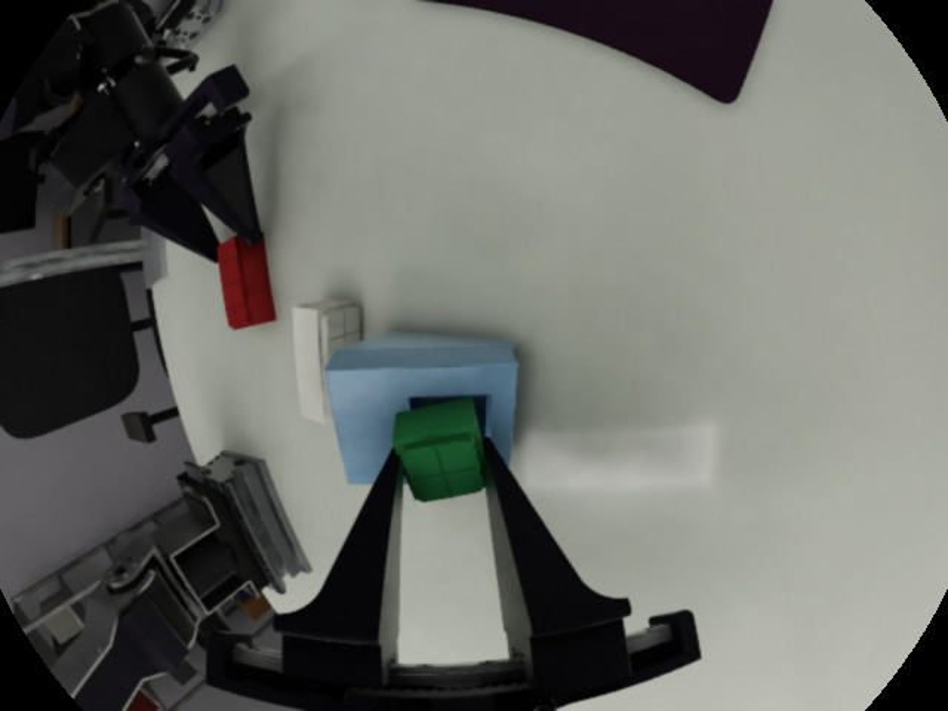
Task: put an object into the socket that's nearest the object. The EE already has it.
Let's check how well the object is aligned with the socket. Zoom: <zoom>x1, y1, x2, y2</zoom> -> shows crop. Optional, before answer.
<zoom>360, 320, 560, 520</zoom>
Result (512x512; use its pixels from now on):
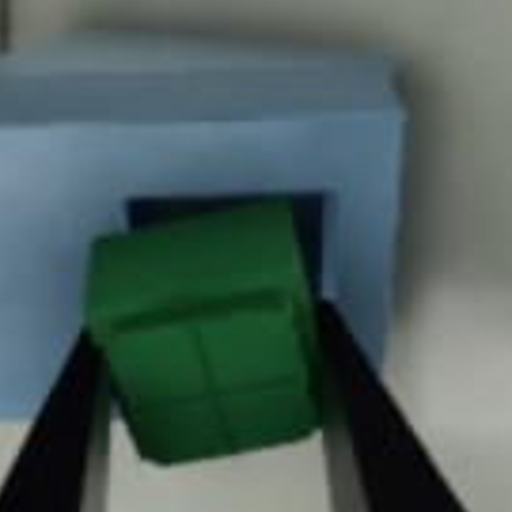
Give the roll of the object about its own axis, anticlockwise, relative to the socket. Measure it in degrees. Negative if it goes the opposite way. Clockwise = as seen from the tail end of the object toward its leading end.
11
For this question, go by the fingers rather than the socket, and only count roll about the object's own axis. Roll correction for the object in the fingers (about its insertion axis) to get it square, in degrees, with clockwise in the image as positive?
13°
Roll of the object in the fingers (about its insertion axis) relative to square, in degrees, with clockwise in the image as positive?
-13°
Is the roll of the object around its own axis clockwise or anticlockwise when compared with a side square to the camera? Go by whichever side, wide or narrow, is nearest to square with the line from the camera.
anticlockwise
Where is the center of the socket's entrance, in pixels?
[230, 286]
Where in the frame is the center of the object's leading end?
[209, 298]
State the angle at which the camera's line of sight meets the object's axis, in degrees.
35
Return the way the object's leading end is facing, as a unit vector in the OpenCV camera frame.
[-0.10, -0.39, 0.92]
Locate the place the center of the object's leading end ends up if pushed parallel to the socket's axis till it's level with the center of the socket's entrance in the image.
[209, 291]
